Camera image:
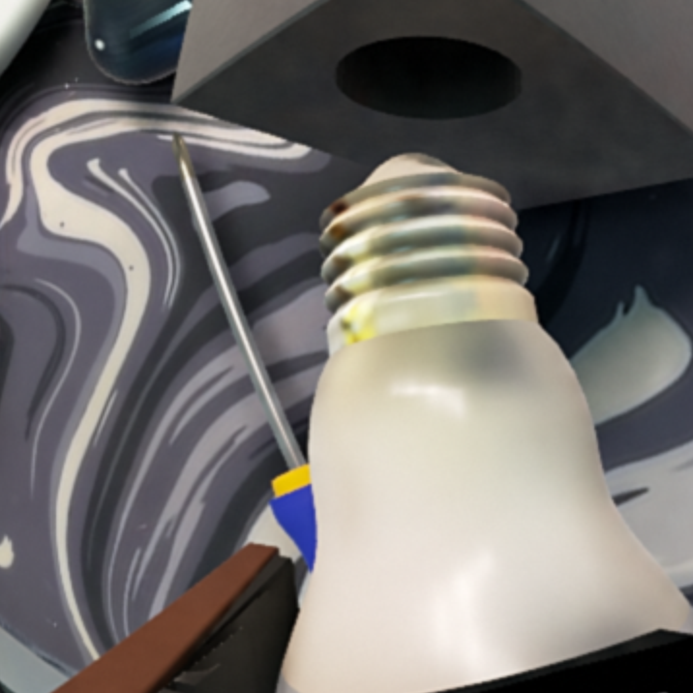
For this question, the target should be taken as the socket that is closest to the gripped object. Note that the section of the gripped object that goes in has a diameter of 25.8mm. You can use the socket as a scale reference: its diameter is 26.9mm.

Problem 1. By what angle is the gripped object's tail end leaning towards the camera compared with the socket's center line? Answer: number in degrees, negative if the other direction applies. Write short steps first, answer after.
If it were straight, the gripped object would be seen about 72° from end-on
It's seen about 63° from end-on
Its tail end leans 72 - 63 = 9° closer to the camera, so its leading end points farther from the camera
Answer: 9
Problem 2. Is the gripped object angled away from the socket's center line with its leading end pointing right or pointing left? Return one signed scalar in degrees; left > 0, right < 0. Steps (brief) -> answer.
Leading end at (408,165)
50 mm back along its center line: (469,549)
If it were straight, that would be at (396,541)
The difference has a component of 69.8 px right
At about 8.17 px/mm, that's 69.8 / 8.17 = 8.5 mm
Its tail end leans asin(8.5 / 50) = 10° that way, so its leading end points left
Answer: 10
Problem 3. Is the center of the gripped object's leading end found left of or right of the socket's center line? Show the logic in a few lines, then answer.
Leading end at (408,165), socket at (428,83)
Gap along the axis ≈ 12.4 mm
Pushed straight in, it lands at (412,83)
Its miss has a component of 16.2 px left
Scale that way ≈ 7.04 px/mm
Offset = 16.2 / 7.04 = 2.3 mm
Answer: left
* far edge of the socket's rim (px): (426,119)
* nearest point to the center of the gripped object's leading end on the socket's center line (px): (425,166)
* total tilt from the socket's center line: 13°
